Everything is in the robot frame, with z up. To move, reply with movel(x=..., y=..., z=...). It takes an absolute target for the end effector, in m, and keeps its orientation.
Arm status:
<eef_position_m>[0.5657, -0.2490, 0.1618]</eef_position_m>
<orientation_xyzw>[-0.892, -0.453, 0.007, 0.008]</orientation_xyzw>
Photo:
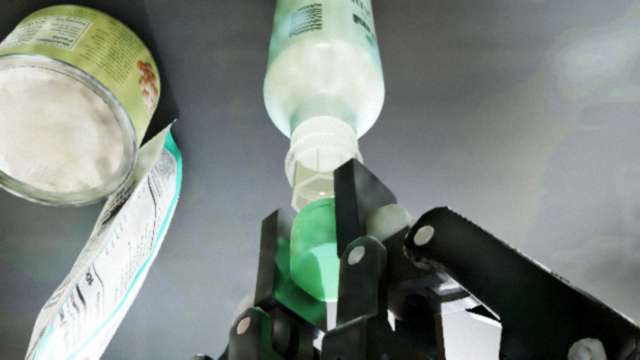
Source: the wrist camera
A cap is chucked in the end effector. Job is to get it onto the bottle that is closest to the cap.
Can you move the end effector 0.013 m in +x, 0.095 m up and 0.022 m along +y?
movel(x=0.5787, y=-0.2270, z=0.2568)

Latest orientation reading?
[-0.892, -0.453, 0.007, 0.008]
